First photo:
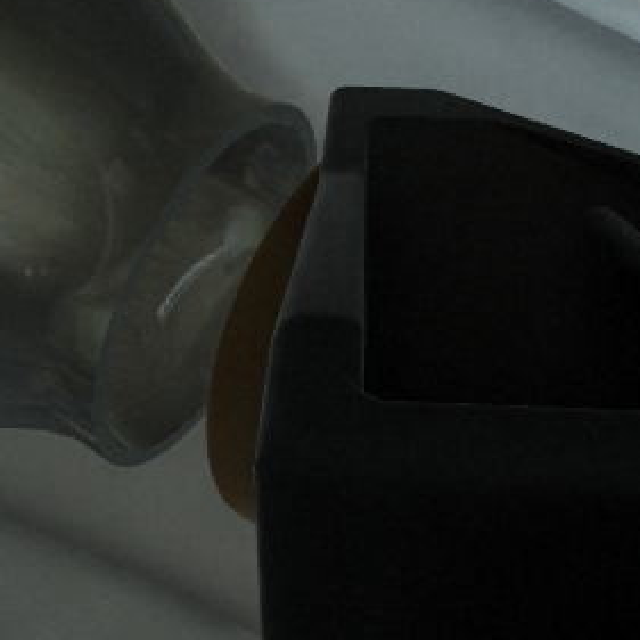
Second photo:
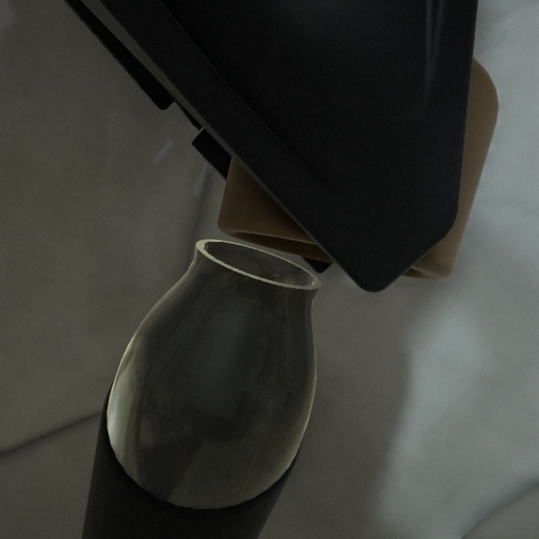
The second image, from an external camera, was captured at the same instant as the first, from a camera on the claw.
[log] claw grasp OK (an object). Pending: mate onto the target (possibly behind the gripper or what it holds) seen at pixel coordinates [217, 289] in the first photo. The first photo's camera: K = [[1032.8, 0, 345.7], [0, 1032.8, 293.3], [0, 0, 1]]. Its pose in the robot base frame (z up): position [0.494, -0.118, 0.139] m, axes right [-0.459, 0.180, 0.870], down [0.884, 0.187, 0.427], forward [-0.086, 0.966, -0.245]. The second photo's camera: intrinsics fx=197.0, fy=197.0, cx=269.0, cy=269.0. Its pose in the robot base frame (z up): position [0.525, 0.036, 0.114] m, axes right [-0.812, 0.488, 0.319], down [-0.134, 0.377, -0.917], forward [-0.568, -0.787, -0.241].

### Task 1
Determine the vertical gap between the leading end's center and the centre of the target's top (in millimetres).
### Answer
8.7 mm
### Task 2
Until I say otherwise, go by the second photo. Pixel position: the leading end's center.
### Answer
(317,255)
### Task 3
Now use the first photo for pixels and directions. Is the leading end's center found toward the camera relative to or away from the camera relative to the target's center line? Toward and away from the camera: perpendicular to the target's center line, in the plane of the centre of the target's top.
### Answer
away
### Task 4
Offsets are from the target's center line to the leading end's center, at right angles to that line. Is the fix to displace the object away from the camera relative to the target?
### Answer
No
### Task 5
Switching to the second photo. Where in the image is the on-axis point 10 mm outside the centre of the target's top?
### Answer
(270,230)
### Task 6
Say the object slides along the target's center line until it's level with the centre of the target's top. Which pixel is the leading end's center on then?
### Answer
(305,286)
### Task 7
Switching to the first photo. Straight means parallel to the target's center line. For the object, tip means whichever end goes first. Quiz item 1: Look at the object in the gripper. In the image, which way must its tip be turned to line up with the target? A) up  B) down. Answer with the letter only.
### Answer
A
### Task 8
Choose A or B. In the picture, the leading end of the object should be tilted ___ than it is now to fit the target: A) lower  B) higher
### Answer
B
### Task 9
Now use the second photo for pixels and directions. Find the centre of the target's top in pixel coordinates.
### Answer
(261,260)
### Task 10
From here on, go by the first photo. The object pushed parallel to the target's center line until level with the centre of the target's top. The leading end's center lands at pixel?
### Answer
(278,290)
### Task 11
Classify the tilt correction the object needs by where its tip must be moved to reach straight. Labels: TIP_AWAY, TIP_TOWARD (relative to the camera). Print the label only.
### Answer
TIP_TOWARD
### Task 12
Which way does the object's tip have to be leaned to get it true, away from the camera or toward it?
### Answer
Toward
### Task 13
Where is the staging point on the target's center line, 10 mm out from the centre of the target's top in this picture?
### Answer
(300,331)
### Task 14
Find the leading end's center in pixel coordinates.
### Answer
(340,321)
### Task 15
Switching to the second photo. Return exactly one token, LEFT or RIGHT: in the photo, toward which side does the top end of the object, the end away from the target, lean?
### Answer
LEFT
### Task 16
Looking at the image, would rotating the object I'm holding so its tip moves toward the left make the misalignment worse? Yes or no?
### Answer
No
